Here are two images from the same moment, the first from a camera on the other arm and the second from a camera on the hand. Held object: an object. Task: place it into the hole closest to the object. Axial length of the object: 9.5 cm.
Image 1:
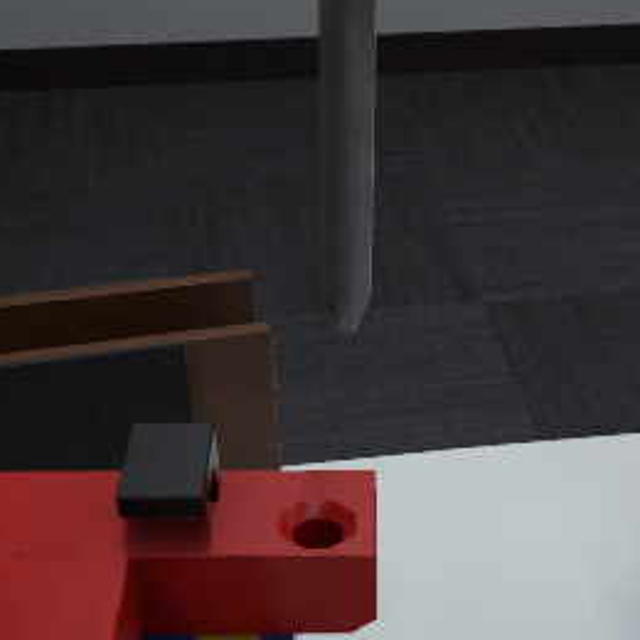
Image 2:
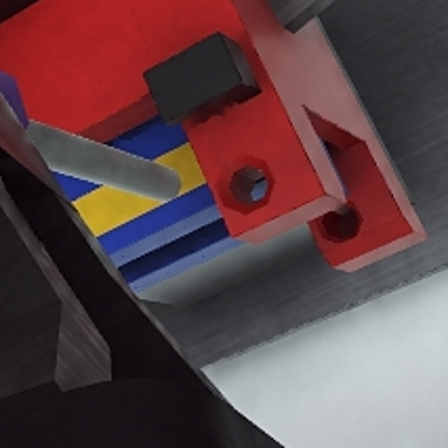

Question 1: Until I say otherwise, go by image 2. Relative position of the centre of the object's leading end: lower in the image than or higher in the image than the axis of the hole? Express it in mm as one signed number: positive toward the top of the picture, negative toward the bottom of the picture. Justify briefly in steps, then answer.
Leading end at [175, 187], hole at [244, 183]
Gap along the axis ≈ 33.3 mm
Pushed straight in, it lands at [245, 211]
Its miss has a component of 25.9 px toward the bottom of the picture
Scale that way ≈ 5.05 px/mm
Offset = 25.9 / 5.05 = 5.1 mm
Answer: -5.1
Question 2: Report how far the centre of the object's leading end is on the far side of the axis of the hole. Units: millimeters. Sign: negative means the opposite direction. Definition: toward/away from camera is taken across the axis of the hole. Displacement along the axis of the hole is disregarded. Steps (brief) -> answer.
Image 2: leading end at [175, 187], hole at [244, 183]
Image 1: leading end at [346, 329], hole at [317, 523]
Let g be the gap along the axis, d the offset away from image 2's camera, and s the offset downward in image 2
s ≈ 5.1 mm
In image 2 it looks 10.6 mm out along the axis: 0.38 g + 0.92 d - 0.02 s = 10.6
In image 1 it looks 24.5 mm out along the axis: 0.78 g - 0.41 d - 0.47 s = 24.5
Solving: g = 33.4 mm, d = -2.1 mm
Answer: -2.1
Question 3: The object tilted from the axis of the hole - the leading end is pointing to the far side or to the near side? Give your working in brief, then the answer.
If it were straight, the object would be seen about 25° from end-on
It's seen about 23° from end-on
Its rear end leans 25 - 23 = 2° to the near side, so its leading end points to the far side
Answer: far side
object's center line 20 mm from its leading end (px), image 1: [347, 176]
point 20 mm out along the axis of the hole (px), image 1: [311, 408]
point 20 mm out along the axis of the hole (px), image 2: [204, 168]
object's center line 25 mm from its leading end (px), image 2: [114, 168]
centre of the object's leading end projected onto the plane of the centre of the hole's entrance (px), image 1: [352, 532]
